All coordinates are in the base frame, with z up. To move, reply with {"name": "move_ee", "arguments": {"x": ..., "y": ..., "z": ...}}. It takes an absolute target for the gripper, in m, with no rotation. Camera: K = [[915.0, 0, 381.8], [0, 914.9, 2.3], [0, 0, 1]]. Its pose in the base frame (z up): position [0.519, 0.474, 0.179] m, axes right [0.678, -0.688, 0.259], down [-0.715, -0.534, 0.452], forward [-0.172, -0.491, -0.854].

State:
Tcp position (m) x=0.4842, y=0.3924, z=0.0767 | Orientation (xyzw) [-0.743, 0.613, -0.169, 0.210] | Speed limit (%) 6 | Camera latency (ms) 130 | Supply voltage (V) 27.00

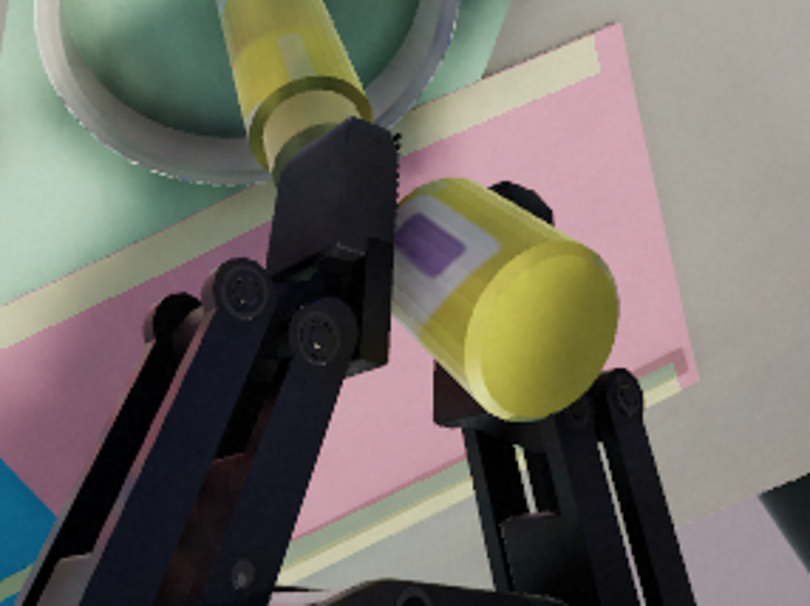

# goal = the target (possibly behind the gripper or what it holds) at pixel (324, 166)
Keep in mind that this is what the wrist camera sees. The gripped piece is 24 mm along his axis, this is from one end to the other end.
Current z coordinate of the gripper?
0.0767 m
